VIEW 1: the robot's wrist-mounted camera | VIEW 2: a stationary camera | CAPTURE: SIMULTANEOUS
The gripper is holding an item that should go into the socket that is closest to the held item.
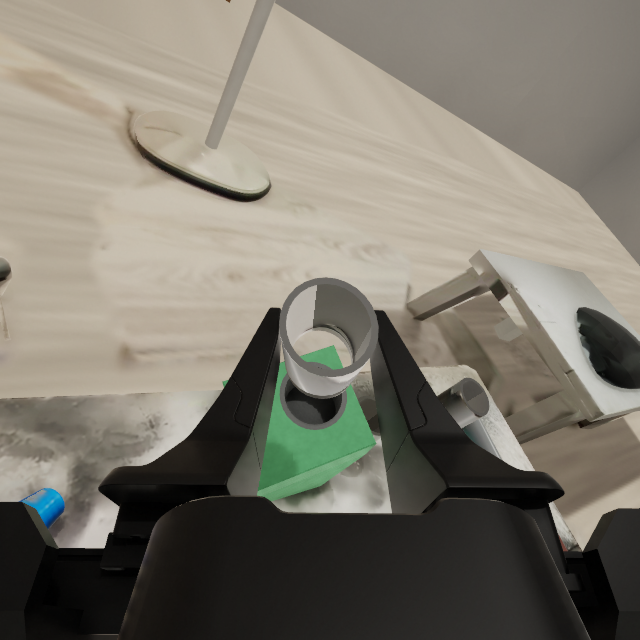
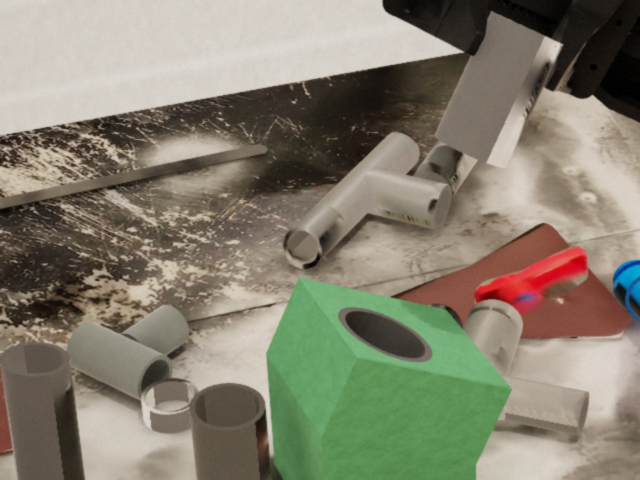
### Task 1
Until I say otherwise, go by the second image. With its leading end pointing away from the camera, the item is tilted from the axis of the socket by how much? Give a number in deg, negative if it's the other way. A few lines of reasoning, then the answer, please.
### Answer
If it were straight, the item would be seen about 75° from end-on
It's seen about 85° from end-on
Its tail end leans 85 - 75 = 10° away from the camera, so its leading end points towards the camera
Answer: -10
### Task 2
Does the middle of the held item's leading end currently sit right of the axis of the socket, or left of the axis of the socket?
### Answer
right
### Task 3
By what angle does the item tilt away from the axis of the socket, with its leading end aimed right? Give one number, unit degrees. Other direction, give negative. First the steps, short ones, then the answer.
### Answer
Leading end at (470, 152)
50 mm back along its center line: (519, 44)
If it were straight, that would be at (517, 46)
The difference has a component of 0.9 px right
At about 2.39 px/mm, that's 0.9 / 2.39 = 0.4 mm
Its tail end leans asin(0.4 / 50) = 0° that way
Answer: 0
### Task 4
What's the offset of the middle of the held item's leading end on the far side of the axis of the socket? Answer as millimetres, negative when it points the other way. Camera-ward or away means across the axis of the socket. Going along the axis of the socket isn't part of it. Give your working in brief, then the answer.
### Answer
The second image: leading end at (470, 152), socket at (385, 334)
The first image: leading end at (320, 361), socket at (313, 394)
Let g be the gap along the axis, d the offset away from the second image's camera, and s the offset to the right in the second image
s ≈ 0.9 mm
In the second image it looks 84.9 mm out along the axis: 0.94 g + 0.34 d = 84.9
In the first image it looks 15.4 mm out along the axis: 0.3 g - 0.95 d - 0.03 s = 15.4
Solving: g = 86.3 mm, d = 11.0 mm
Answer: 11.0
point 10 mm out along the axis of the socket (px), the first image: (314, 389)
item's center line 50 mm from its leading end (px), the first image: (327, 331)
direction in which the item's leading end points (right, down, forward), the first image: [-0.05, 0.30, 0.95]
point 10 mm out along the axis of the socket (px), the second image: (394, 314)
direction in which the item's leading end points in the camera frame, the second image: [-0.41, 0.90, 0.15]
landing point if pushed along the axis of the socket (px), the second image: (391, 327)
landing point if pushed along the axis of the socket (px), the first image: (308, 410)
